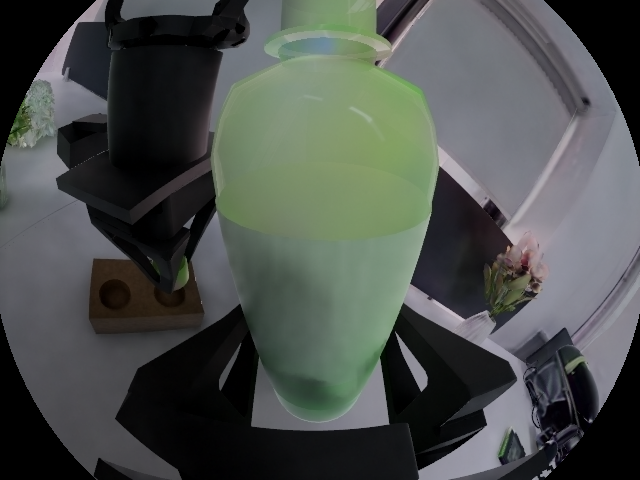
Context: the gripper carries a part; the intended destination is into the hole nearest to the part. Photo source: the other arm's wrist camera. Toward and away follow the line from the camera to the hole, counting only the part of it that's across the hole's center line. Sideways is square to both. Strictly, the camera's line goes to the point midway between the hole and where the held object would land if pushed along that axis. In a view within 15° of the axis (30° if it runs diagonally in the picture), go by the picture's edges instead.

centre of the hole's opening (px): (169,292)
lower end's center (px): (171,276)
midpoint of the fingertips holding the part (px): (173,275)
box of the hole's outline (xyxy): [153, 279, 185, 307]
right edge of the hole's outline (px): (185,295)
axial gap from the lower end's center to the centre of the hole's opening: 28.1 mm
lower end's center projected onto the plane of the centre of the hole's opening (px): (169,295)
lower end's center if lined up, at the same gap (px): (171,273)
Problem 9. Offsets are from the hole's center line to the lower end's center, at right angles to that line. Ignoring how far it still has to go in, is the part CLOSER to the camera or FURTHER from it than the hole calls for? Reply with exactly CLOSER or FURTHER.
CLOSER
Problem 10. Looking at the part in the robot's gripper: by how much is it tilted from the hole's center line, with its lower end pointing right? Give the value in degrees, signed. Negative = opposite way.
13
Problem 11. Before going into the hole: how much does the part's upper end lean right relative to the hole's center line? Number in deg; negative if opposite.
-13
